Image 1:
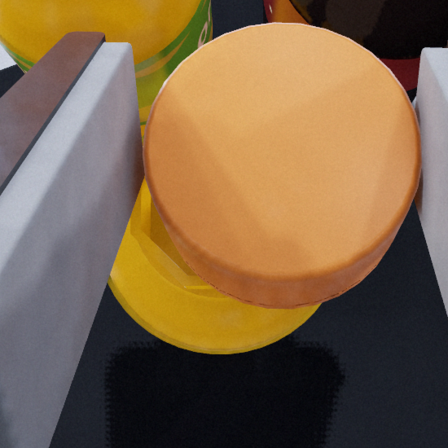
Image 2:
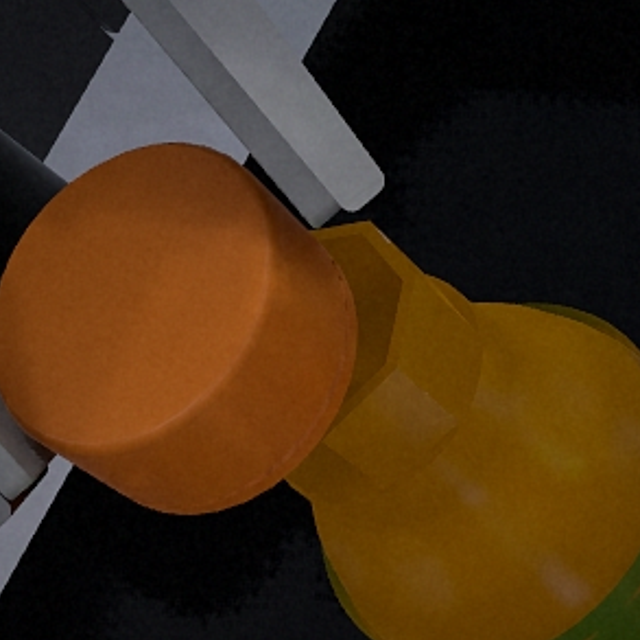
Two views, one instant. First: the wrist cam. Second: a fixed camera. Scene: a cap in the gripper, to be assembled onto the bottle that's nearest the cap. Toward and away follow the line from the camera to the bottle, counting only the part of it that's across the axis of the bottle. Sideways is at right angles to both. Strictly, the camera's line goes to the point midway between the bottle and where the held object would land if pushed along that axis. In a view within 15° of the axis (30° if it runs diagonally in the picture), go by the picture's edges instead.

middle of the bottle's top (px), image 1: (221, 196)
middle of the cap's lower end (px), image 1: (283, 191)
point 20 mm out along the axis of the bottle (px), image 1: (219, 169)
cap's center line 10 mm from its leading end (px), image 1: (283, 165)
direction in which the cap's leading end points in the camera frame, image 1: [-0.04, 0.29, 0.96]
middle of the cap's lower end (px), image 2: (215, 365)
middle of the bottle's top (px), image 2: (304, 333)
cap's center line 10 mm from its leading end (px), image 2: (164, 325)
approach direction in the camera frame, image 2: [0.57, 0.37, 0.73]
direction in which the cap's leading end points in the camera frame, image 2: [0.46, 0.30, 0.84]
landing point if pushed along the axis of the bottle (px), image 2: (247, 388)
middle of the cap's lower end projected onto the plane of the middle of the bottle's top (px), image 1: (280, 197)
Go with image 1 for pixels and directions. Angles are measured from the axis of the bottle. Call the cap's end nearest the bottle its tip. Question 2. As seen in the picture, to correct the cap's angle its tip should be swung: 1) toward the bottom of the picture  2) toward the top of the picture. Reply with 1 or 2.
2
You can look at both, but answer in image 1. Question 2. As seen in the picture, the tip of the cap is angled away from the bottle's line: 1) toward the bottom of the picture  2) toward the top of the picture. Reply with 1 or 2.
1
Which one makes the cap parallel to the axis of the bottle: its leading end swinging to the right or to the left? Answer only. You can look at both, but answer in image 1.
left
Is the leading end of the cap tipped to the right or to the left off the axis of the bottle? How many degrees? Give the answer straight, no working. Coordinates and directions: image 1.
4° right
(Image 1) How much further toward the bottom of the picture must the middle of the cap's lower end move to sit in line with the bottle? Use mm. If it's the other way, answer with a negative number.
0.0
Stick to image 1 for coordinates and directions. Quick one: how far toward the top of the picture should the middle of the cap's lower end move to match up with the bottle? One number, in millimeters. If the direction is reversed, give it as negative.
0.0
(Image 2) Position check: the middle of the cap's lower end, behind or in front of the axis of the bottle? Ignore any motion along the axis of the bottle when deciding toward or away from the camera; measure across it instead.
behind
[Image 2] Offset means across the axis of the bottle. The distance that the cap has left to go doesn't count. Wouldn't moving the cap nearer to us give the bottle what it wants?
Yes
